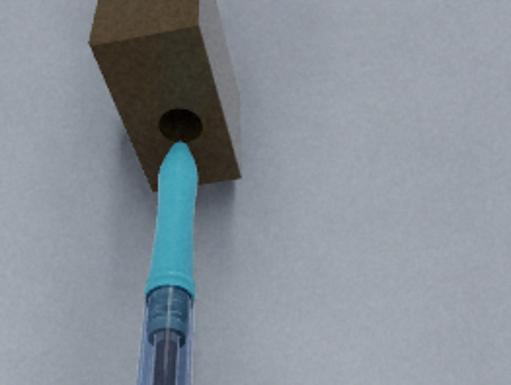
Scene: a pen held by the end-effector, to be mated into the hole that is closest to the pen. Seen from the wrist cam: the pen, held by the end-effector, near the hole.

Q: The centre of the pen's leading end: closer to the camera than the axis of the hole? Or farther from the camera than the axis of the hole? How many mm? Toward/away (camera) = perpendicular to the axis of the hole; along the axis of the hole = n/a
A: Farther, 2 mm

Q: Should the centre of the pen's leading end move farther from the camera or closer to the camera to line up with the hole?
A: Closer

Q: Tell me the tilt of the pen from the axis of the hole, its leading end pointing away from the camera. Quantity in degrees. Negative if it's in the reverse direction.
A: +4

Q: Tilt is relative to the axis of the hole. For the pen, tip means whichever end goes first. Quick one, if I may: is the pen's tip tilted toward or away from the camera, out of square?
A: Away

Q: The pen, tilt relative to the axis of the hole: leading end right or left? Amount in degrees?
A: 0°

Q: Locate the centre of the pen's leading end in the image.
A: (181, 136)

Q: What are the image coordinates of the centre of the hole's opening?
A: (180, 126)

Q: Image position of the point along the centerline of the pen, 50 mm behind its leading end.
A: (170, 282)

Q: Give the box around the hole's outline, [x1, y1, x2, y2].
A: [158, 108, 202, 142]

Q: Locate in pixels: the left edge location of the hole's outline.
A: (158, 124)

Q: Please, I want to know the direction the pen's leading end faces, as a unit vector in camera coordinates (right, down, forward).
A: [-0.02, -0.73, 0.68]

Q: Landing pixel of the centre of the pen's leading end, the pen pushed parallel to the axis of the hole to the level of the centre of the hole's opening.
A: (181, 132)
